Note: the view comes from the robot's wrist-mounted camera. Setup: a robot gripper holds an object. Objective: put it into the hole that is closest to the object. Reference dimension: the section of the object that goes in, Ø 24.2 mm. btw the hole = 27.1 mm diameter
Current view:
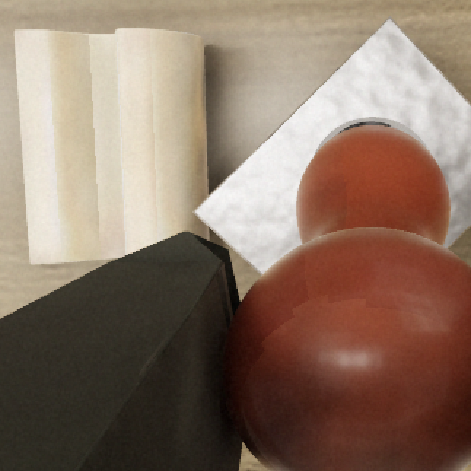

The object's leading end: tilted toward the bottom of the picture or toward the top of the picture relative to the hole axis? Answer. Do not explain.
up
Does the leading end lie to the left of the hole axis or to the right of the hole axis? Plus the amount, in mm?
left, 0.3 mm
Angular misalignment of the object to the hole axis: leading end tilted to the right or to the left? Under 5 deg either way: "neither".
neither
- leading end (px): (374, 190)
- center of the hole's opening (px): (373, 181)
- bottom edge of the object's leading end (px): (375, 252)
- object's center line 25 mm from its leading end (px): (373, 260)
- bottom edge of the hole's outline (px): (374, 245)
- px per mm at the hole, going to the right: 4.7
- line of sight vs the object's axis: 21 deg
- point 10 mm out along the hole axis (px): (374, 185)
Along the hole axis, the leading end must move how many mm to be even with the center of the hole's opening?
Unclear from nearly end-on: probably 16 to 29 mm. A look from the side would settle it.
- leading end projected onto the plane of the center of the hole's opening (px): (372, 181)
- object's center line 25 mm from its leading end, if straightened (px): (378, 205)
